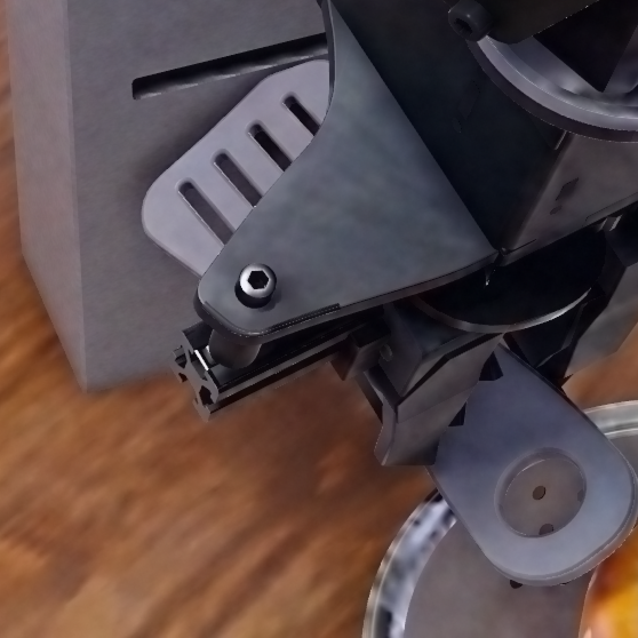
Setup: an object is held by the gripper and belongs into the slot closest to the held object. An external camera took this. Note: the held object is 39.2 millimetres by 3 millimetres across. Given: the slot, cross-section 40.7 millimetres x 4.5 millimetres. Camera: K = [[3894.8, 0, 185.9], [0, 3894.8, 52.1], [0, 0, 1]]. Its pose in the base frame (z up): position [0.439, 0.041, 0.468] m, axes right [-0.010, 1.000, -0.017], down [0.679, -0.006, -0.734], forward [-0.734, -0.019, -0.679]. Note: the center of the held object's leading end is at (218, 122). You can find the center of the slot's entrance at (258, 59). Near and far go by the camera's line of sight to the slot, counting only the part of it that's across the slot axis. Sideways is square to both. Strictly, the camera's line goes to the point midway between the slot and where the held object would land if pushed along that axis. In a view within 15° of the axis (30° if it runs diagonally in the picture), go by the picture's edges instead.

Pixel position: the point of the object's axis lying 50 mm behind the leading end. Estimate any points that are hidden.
(399, 328)

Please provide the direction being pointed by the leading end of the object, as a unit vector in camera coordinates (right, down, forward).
[-0.52, -0.58, 0.62]

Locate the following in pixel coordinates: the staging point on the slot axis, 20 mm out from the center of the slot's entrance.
(304, 145)

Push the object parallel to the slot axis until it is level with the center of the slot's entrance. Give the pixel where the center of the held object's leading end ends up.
(212, 110)

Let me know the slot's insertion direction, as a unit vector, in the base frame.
[-0.94, -0.33, 0.00]

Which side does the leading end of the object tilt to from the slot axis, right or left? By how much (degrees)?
Left, 11°

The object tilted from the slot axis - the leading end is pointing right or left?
Left

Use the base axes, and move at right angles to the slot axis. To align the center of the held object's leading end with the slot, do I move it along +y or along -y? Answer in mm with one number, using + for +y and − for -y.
7.1

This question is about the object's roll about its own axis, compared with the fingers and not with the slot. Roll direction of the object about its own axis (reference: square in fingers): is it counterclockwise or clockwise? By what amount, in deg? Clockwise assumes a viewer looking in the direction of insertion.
Counterclockwise, 25°

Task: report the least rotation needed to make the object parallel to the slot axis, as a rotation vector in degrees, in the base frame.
[0, -1, -12]

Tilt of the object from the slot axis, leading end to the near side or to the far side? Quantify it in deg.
Near side, 5°

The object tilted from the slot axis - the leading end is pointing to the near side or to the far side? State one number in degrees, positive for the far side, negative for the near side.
-5

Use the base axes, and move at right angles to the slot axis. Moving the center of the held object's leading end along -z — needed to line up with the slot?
No

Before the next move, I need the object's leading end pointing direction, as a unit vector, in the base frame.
[-0.85, -0.53, 0.01]

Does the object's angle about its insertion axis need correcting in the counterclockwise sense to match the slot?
No.

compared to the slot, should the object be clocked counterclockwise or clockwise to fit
clockwise

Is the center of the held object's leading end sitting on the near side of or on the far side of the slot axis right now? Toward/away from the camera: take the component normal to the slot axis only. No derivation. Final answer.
Far side

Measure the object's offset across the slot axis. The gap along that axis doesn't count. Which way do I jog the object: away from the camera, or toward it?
toward
